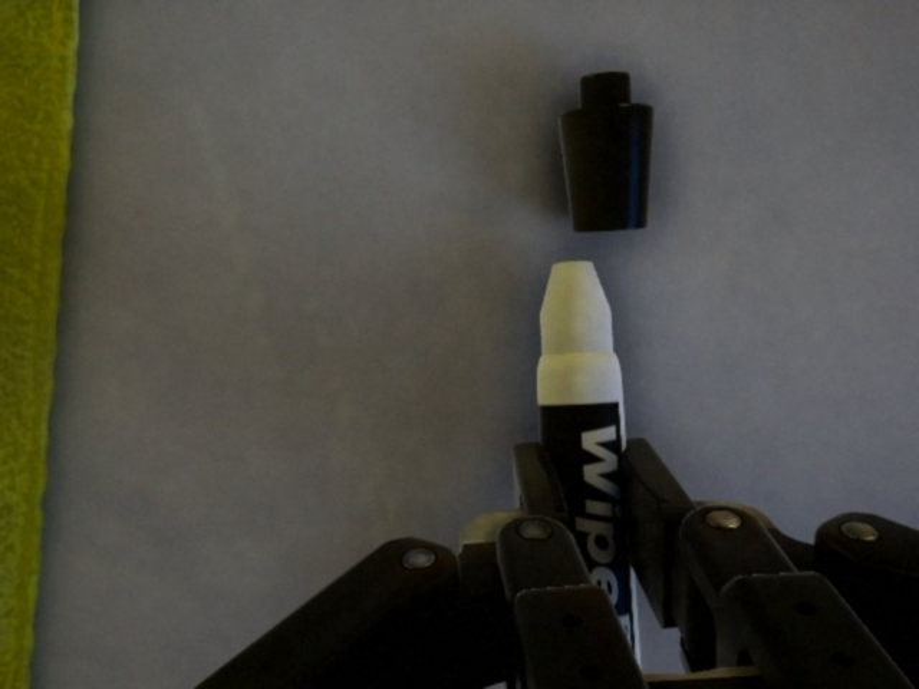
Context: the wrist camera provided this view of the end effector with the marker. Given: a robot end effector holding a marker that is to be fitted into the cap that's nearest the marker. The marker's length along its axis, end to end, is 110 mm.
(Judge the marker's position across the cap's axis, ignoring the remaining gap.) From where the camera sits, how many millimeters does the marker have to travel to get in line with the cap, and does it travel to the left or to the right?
7.8 mm, to the right
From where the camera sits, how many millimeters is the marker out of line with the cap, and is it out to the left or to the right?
7.8 mm, to the left
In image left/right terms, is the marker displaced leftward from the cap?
Yes
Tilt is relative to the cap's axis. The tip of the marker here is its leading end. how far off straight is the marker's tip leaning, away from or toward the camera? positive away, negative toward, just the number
+12°
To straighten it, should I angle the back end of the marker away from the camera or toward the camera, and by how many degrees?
Away from the camera, 12 degrees
